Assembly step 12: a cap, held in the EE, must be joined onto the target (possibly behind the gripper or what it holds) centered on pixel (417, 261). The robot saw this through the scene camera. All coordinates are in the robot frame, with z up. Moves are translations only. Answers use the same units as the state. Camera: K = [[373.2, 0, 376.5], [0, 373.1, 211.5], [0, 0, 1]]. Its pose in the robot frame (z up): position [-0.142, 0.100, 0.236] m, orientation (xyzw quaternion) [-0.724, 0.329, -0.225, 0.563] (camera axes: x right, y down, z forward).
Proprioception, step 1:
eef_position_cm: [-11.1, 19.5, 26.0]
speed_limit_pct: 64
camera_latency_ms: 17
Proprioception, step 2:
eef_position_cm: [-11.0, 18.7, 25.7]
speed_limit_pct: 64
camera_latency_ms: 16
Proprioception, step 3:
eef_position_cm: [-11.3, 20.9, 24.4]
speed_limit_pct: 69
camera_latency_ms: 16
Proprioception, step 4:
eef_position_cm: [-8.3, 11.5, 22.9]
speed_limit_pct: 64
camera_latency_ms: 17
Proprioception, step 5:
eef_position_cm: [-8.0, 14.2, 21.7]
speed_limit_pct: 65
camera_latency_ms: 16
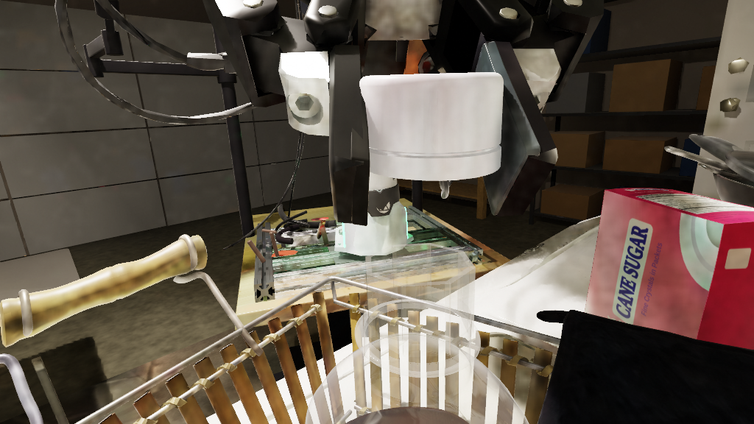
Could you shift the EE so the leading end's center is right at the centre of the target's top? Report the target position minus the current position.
[-0.5, 0.0, -2.3]

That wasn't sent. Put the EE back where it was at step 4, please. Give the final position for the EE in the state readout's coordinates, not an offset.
[-8.3, 11.5, 22.9]

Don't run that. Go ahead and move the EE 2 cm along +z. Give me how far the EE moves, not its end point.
[0.0, 0.0, 2.0]
